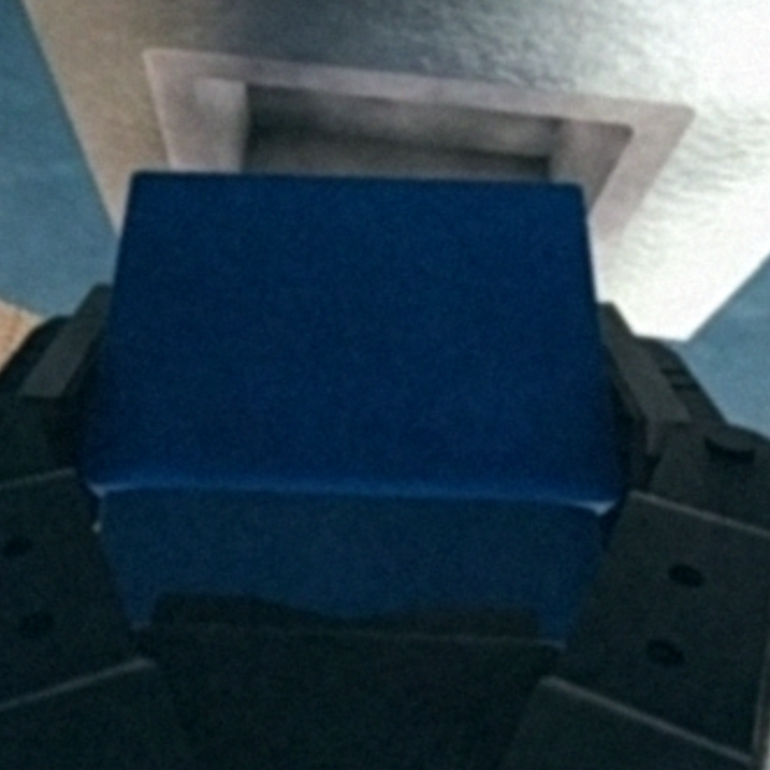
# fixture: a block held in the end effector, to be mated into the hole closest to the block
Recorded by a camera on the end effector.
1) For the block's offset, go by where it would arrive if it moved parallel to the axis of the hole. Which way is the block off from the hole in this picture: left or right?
left
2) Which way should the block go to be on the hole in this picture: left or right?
right
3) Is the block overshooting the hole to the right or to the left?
left
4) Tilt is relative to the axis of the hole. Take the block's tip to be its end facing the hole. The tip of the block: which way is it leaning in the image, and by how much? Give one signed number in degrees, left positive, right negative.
5°
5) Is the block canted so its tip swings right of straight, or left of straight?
Left
